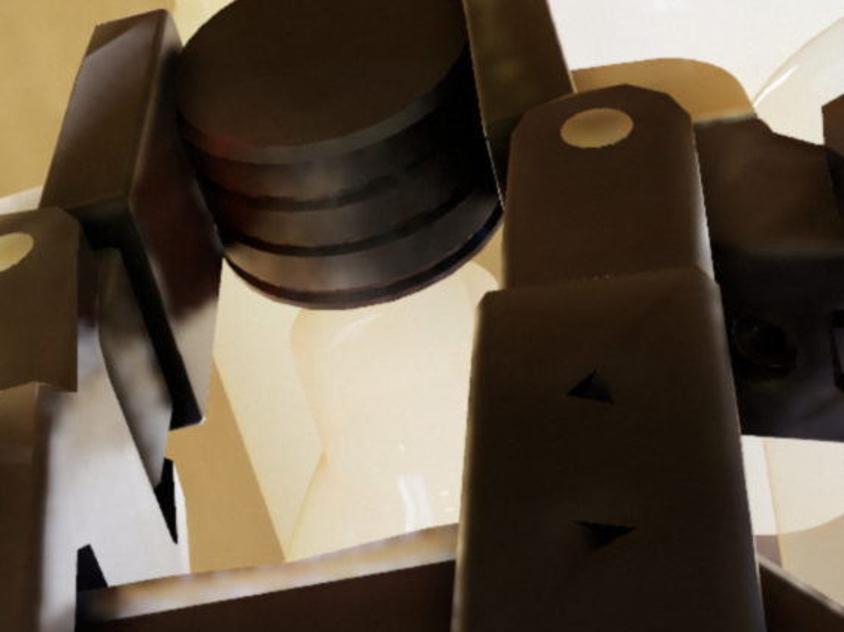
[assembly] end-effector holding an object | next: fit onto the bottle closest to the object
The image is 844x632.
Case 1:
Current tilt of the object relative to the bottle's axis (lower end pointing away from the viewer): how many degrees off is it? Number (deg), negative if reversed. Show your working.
If it were straight, the object would be seen about 60° from end-on
It's seen about 50° from end-on
Its upper end leans 60 - 50 = 10° toward the viewer, so its lower end points away from the viewer
Final answer: +10
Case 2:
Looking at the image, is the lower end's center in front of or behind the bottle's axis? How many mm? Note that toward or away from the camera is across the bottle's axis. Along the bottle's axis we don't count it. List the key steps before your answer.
Lower end at (364, 200), bottle at (394, 316)
Gap along the axis ≈ 24.8 mm
Pushed straight on, it lands at (420, 396)
Its miss has a component of 84.0 px toward the viewer
Scale that way ≈ 5.45 px/mm
Offset = 84.0 / 5.45 = 15.4 mm
Final answer: In front, 15.4 mm
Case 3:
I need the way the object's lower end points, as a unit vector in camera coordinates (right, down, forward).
[0.24, 0.78, 0.58]
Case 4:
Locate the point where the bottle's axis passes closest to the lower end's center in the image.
(341, 132)
